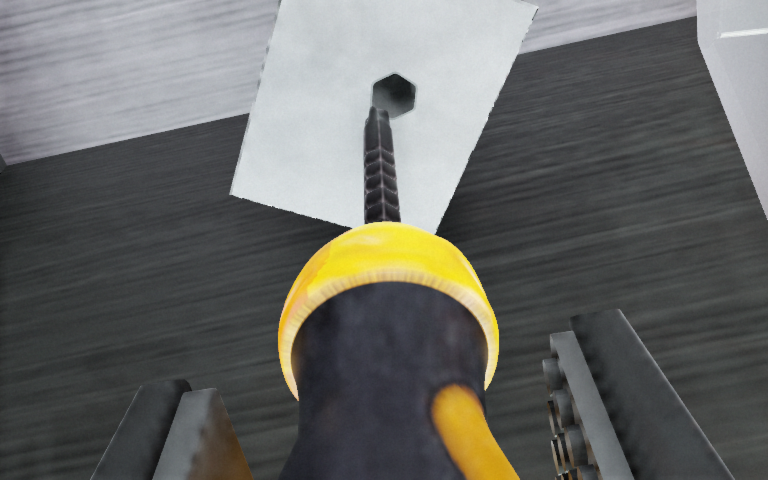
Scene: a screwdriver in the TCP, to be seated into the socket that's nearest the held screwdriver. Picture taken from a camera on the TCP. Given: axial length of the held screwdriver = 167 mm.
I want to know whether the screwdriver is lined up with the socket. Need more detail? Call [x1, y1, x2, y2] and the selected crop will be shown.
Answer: [260, 0, 510, 250]
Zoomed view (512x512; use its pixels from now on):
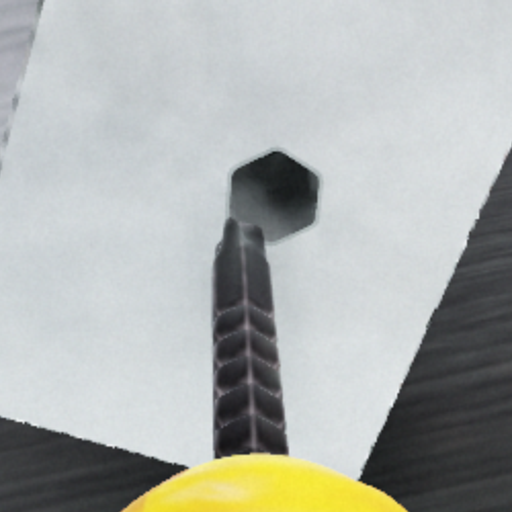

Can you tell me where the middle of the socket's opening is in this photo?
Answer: (273, 197)

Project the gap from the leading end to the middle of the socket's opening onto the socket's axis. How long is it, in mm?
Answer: 23 mm

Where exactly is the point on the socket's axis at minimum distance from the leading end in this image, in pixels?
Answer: (280, 282)

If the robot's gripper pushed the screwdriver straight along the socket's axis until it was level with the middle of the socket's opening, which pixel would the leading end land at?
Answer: (236, 145)

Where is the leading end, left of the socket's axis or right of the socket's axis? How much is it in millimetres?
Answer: Left, 4 mm

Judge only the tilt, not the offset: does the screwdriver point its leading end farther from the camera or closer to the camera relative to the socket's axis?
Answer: Farther

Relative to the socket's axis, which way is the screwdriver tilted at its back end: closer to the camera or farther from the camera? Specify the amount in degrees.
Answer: Closer, 3°

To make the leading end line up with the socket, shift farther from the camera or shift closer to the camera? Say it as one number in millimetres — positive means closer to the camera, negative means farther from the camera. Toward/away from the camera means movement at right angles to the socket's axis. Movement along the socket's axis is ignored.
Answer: -7

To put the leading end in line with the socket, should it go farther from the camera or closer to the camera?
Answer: Farther

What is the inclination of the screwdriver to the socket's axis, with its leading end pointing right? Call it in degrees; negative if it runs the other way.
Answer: -1

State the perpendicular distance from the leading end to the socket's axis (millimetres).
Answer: 8 mm
